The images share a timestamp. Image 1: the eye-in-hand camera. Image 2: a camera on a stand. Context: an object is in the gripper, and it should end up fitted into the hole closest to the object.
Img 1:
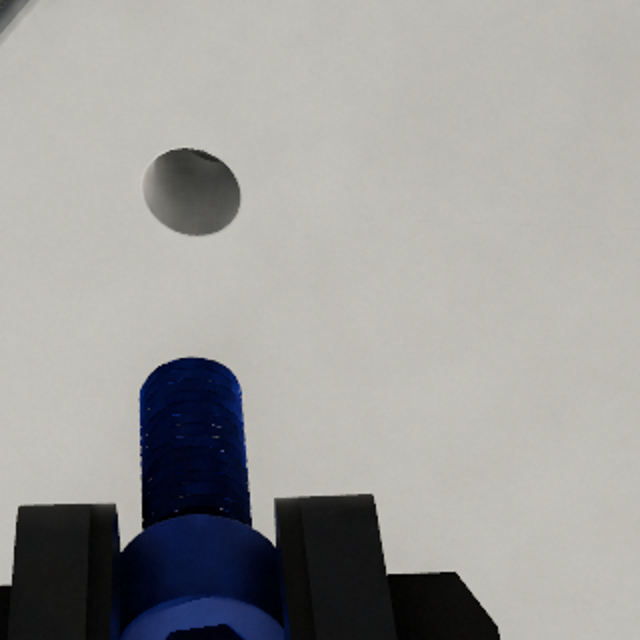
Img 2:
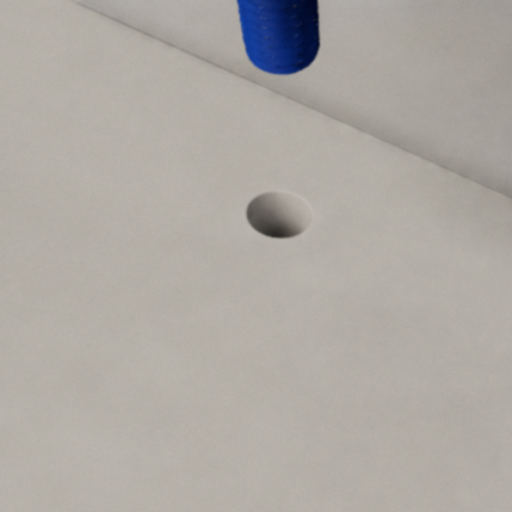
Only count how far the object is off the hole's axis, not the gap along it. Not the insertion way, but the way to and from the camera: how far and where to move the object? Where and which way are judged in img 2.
5.9 mm farther from the camera
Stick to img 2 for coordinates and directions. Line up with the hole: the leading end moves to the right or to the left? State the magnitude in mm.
Left, 0.6 mm
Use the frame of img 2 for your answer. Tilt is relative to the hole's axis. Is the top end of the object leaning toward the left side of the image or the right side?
Left side
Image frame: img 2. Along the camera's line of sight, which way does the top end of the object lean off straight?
Toward the camera
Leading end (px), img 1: [190, 393]
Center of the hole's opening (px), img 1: [190, 192]
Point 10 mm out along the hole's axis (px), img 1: [169, 248]
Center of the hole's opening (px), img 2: [279, 213]
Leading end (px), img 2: [282, 44]
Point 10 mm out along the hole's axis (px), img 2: [278, 157]
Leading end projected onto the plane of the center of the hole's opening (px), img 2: [284, 244]
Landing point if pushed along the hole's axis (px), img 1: [255, 200]
